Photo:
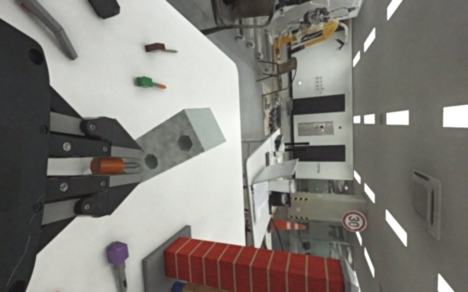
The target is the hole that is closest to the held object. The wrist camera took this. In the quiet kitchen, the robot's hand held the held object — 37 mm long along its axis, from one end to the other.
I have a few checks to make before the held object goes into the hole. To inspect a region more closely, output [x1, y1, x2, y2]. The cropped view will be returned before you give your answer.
[70, 130, 180, 240]
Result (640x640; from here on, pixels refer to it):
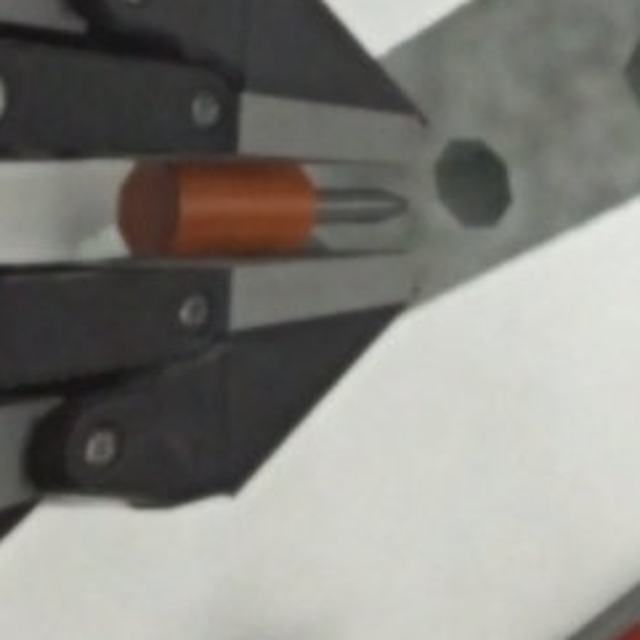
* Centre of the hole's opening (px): [472, 183]
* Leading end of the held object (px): [406, 205]
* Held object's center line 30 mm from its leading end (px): [204, 208]
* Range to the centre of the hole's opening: 19.3 cm
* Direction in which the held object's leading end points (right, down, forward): [0.43, 0.07, 0.90]
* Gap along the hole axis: 3.8 mm
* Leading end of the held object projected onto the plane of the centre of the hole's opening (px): [425, 198]
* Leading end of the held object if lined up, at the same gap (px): [454, 190]
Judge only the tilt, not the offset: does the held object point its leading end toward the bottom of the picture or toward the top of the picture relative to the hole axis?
Down
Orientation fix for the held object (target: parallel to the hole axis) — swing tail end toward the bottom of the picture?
Yes
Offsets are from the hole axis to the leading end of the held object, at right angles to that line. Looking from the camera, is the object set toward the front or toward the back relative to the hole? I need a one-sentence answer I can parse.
It is set toward the back.
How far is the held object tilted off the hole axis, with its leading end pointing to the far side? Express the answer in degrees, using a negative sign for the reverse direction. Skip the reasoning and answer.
-1.3
